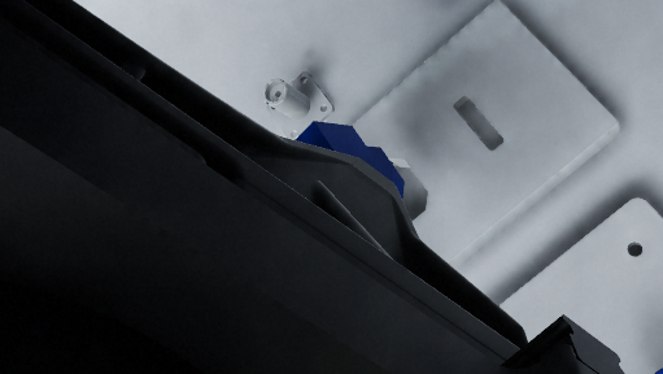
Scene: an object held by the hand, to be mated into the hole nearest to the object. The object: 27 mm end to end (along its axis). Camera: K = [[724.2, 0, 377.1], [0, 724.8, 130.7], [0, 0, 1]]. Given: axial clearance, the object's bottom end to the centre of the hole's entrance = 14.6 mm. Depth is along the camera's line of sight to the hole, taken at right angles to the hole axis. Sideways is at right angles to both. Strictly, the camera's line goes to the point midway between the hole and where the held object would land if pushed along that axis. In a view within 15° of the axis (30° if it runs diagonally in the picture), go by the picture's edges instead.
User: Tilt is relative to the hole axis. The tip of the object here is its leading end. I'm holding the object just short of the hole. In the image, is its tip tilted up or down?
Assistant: Up
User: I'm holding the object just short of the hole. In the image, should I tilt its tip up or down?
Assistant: Down
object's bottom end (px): (381, 174)
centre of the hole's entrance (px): (401, 187)
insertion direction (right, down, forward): [0.38, 0.27, 0.89]
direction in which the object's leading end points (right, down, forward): [0.51, 0.06, 0.86]
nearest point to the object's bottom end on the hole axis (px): (381, 175)
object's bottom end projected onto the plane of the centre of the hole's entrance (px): (401, 186)
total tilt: 14 deg
